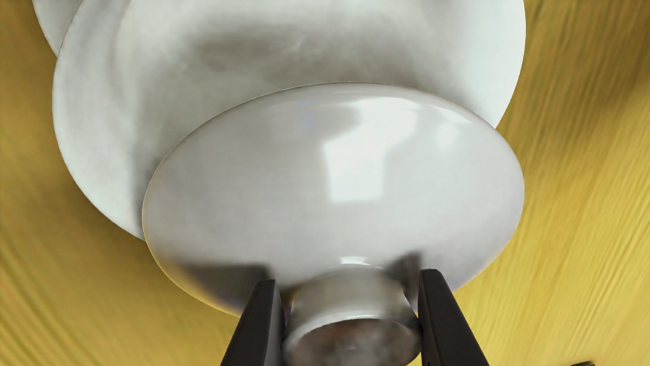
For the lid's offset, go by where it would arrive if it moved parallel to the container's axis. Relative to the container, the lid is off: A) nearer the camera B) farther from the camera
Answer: B

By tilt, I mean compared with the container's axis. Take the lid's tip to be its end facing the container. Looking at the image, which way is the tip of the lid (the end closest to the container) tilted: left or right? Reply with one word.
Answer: right

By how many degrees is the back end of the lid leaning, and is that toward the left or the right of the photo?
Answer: 13°, toward the left.

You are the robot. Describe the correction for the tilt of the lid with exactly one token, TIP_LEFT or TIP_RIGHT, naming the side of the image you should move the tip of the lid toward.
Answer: TIP_LEFT
